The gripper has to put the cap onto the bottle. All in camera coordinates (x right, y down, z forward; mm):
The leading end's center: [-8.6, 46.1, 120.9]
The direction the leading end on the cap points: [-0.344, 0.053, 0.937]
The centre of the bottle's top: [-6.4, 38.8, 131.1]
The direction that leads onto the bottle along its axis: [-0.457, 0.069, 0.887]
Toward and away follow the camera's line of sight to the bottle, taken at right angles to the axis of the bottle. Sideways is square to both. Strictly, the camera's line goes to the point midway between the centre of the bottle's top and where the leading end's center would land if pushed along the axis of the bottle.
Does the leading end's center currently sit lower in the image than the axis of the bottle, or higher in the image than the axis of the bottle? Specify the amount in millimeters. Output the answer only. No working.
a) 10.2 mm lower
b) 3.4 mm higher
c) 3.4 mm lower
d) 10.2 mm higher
a

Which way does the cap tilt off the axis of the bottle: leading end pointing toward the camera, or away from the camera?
Away

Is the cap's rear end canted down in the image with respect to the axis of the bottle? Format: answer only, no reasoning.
Yes

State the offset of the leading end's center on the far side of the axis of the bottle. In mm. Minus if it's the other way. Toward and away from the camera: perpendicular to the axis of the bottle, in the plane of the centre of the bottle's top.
-1.1
